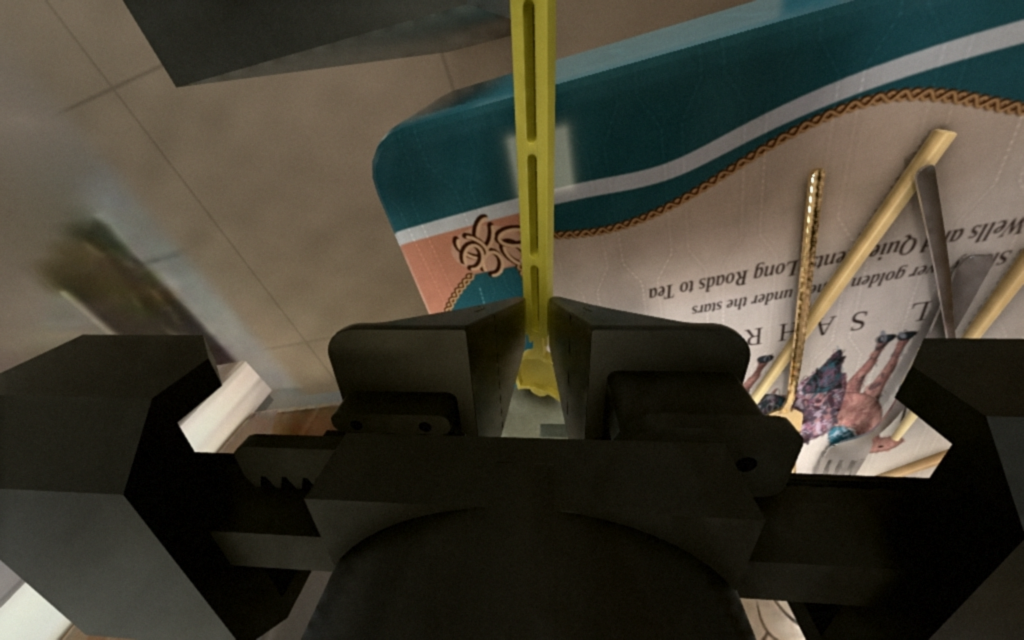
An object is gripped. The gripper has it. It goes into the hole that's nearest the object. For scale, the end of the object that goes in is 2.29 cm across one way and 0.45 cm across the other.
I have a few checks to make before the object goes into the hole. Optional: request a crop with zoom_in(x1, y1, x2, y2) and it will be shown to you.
zoom_in(460, 210, 700, 450)
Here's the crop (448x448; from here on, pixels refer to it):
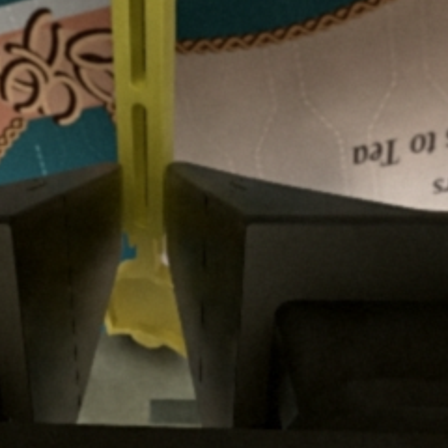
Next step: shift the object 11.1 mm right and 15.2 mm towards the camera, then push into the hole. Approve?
Not yet. Tilt the object's back end 4° left, pivoting on its leading end. Twist it 18° counterclockwise, as seen from its back end. Then make that move, and slide it straight in.
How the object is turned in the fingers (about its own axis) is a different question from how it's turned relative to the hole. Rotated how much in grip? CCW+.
-20°
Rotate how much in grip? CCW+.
+20°
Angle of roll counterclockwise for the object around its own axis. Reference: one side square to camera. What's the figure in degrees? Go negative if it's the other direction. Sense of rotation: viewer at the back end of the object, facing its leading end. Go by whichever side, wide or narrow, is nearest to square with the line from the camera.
-22
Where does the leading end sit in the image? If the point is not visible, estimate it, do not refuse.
[150, 340]
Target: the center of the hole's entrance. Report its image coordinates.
[204, 412]
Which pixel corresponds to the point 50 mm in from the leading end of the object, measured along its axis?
[147, 167]
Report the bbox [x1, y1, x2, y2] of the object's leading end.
[106, 322, 194, 360]
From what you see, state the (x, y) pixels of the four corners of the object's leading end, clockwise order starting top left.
[114, 322], [194, 346], [188, 360], [106, 335]
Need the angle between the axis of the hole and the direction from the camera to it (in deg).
38°
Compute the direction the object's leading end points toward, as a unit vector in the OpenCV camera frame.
[0.06, 0.80, 0.60]
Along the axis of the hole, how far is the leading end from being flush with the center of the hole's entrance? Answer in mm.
8.3 mm
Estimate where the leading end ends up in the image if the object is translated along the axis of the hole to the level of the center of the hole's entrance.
[152, 363]
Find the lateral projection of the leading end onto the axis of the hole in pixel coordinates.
[203, 388]
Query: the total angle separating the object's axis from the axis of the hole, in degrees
4°
